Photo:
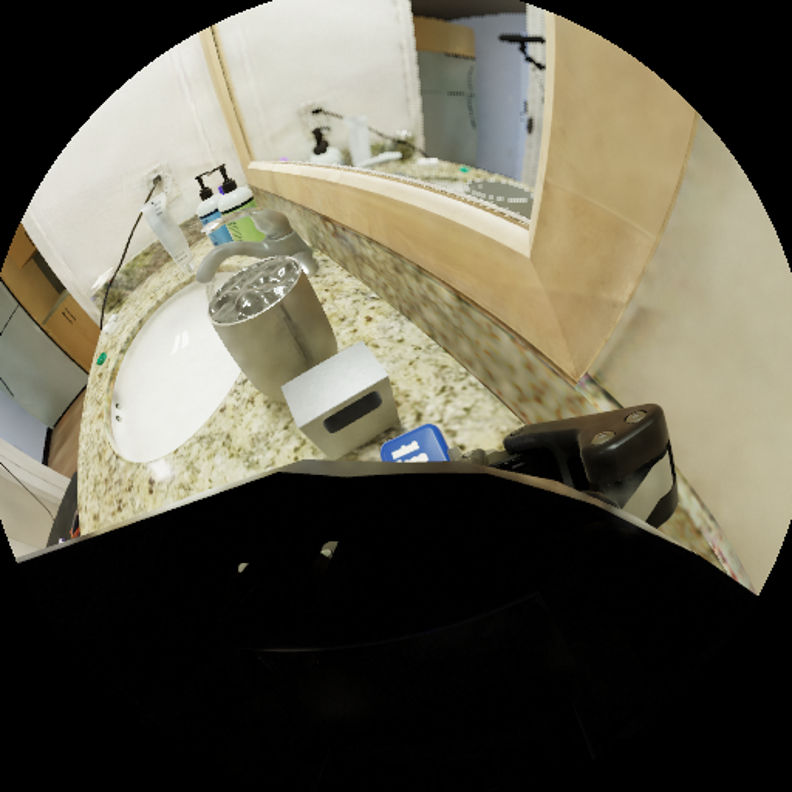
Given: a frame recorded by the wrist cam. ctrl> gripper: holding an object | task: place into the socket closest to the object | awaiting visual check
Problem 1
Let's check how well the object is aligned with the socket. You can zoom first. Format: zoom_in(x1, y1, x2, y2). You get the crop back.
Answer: zoom_in(270, 270, 480, 480)
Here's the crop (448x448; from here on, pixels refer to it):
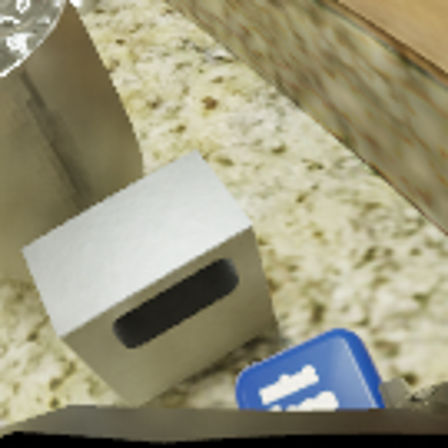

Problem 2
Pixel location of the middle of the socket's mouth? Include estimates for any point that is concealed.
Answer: (177, 304)

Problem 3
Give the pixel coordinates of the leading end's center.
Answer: (295, 354)

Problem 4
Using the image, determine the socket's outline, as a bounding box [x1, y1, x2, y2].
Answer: [112, 257, 239, 348]

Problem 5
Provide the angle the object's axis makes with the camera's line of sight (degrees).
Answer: 65.2°

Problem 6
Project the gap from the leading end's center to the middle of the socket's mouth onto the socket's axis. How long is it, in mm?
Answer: 38.1 mm

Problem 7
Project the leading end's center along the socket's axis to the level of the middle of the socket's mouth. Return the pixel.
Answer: (226, 254)

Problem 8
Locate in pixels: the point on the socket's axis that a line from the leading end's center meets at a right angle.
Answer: (238, 404)

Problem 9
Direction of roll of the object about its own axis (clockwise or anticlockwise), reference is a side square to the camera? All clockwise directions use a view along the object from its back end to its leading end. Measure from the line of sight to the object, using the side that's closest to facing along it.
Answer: anticlockwise

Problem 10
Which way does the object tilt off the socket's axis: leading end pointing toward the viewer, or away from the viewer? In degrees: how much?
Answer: away, 3.3°

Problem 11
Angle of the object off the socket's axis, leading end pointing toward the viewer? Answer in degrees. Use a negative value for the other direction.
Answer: -3.3

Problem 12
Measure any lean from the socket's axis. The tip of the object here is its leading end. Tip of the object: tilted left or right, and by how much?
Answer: Right by 13.6°

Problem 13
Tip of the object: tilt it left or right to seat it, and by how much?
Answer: Left by 13.6°

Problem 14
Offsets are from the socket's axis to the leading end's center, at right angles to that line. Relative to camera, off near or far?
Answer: Near

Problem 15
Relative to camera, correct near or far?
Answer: Far

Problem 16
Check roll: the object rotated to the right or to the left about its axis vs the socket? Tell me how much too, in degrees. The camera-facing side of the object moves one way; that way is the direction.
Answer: left, 12.9°
